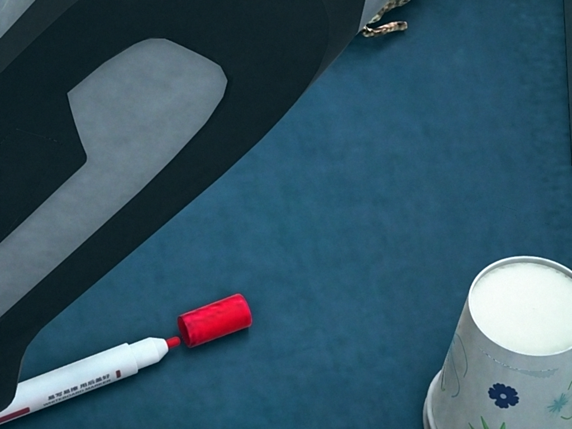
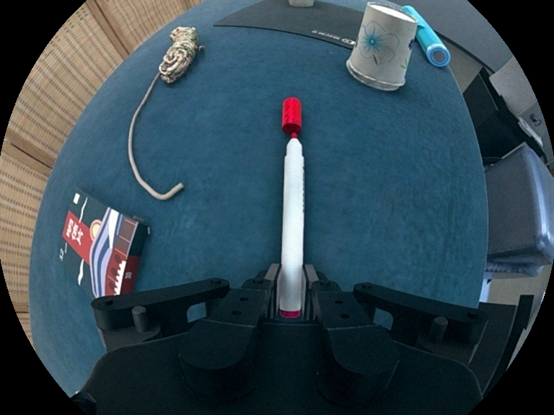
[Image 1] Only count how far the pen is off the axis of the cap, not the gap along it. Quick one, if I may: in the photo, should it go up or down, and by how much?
Up, 2.6 mm

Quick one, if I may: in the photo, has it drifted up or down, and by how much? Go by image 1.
Down, 2.6 mm

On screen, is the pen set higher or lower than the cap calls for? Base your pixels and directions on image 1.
lower
